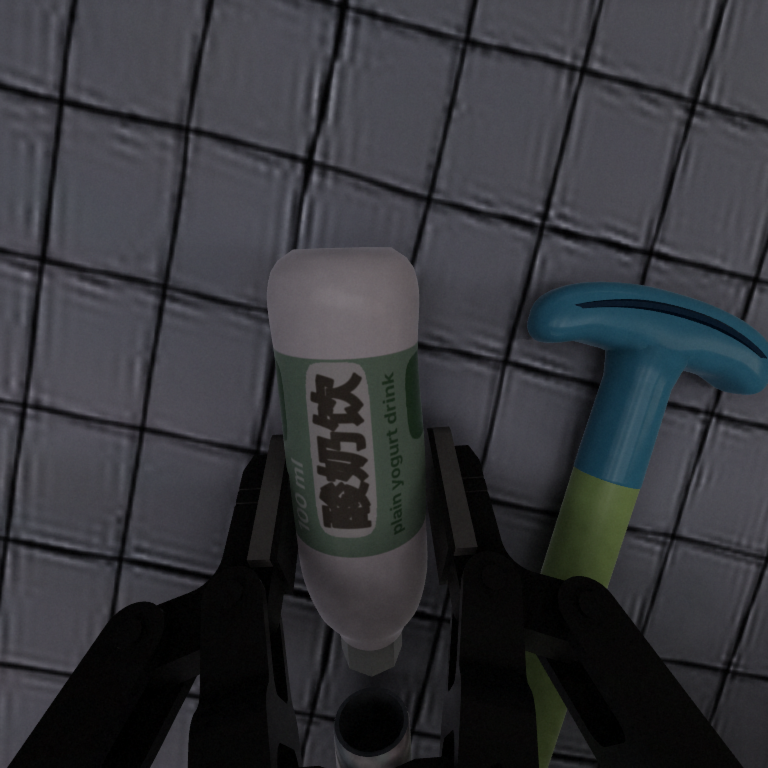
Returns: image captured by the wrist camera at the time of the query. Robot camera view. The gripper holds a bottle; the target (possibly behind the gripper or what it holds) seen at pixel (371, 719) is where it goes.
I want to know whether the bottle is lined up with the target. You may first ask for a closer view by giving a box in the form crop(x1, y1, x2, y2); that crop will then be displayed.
crop(140, 358, 550, 768)
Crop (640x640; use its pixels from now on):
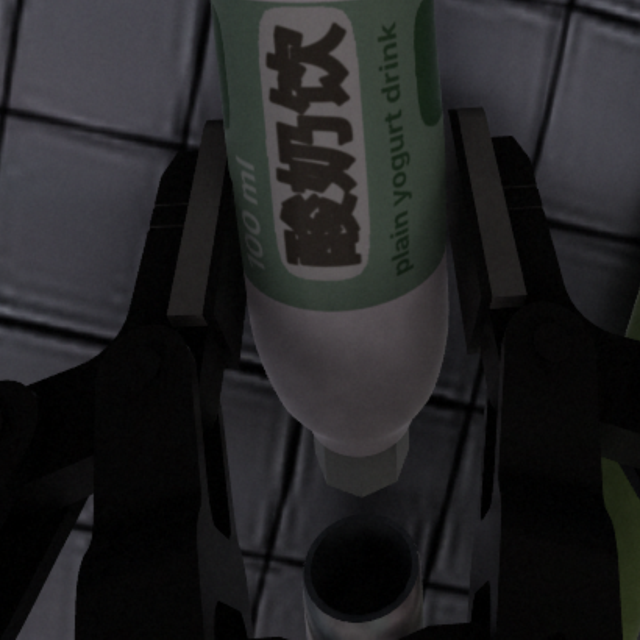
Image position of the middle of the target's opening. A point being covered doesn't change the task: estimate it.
[361, 564]
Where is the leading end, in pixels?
[362, 450]
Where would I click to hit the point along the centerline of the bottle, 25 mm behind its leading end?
[355, 359]
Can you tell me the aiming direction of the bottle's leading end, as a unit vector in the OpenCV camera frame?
[0.04, 0.95, 0.32]
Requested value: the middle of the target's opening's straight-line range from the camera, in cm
17.4 cm
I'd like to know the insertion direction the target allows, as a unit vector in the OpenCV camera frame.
[0.07, 0.99, 0.11]
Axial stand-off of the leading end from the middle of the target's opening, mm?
22.3 mm
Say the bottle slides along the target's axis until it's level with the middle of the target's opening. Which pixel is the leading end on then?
[370, 544]
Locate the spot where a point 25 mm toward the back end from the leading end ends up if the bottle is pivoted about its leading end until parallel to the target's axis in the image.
[353, 341]
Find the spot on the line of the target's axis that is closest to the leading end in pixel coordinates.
[353, 467]
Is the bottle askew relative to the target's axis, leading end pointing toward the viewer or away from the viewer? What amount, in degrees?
away, 12°
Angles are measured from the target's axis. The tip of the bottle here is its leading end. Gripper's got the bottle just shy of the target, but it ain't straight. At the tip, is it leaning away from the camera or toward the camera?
Away
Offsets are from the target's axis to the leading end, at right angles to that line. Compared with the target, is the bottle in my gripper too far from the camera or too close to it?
It's too far from the camera.
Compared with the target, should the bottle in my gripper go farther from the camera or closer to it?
It should go closer to the camera.
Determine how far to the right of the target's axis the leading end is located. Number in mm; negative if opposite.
2.2
